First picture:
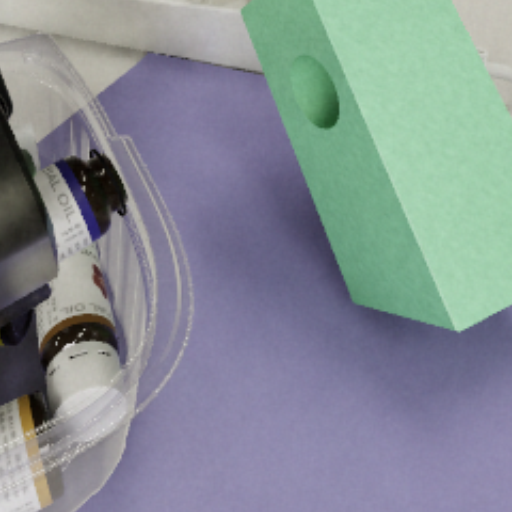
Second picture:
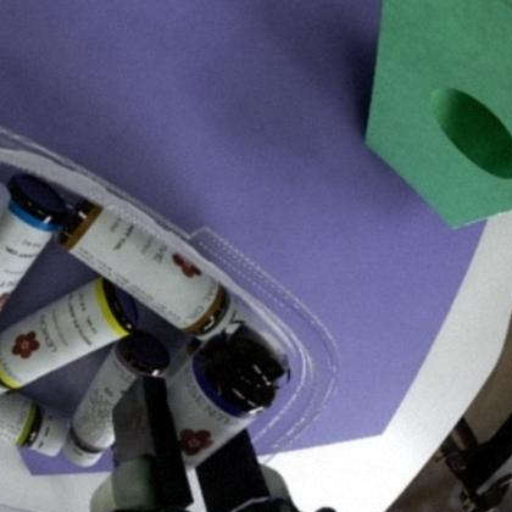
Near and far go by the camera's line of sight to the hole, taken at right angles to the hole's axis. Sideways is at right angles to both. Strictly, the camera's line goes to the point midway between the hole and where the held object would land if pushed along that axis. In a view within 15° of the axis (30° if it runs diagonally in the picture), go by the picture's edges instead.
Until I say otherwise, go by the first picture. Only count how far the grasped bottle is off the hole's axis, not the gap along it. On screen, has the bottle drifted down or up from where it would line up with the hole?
Down
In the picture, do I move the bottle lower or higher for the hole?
Move it higher in the picture.
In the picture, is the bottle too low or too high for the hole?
It's too low in the picture.
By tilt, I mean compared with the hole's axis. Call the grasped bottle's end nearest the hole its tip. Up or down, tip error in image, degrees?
Up 10.7°
